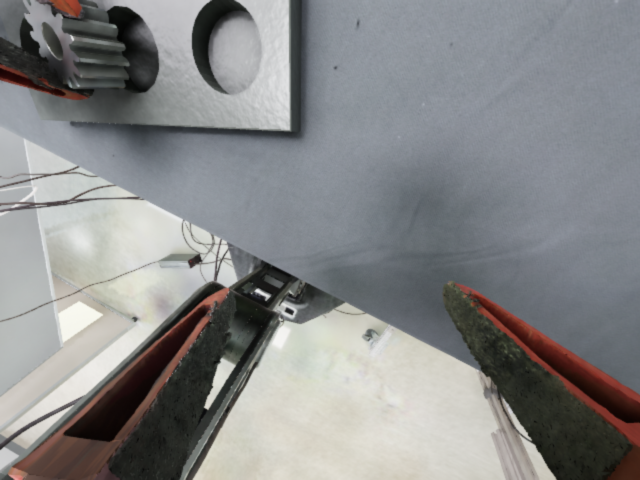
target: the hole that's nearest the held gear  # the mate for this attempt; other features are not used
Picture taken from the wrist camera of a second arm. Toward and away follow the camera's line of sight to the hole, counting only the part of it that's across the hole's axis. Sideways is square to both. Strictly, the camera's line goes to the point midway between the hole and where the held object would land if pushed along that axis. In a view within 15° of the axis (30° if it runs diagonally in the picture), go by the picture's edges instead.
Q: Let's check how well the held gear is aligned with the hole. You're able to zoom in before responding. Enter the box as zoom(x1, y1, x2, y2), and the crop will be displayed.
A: zoom(20, 0, 200, 180)
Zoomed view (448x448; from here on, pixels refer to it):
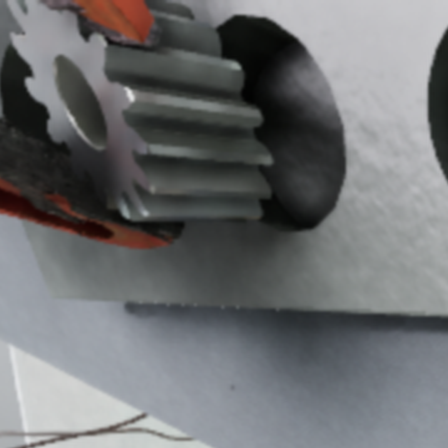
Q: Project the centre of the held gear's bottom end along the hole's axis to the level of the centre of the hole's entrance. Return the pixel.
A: (241, 130)
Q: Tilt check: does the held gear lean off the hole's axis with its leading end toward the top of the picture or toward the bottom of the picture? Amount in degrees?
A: Up, 10 deg
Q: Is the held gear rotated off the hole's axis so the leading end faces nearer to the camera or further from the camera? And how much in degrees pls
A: Nearer, 10 deg
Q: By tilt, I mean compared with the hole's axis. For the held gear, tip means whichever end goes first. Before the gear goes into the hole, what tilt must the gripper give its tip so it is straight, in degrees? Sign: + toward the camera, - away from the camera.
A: -10°
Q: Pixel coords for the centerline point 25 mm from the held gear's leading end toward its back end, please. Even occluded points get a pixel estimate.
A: (81, 104)
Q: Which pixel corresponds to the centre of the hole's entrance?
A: (269, 130)
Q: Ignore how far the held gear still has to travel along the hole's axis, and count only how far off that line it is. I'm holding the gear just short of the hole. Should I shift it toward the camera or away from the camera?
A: I should shift it toward the camera.
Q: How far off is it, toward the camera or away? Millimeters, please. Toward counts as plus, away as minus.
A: -9 mm
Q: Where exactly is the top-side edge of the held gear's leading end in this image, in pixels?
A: (181, 3)
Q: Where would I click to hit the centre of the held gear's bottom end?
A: (212, 121)
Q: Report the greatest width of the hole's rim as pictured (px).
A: 227 px
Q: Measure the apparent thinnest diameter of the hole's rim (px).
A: 138 px
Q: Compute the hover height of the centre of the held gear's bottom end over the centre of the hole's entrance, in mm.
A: 7 mm
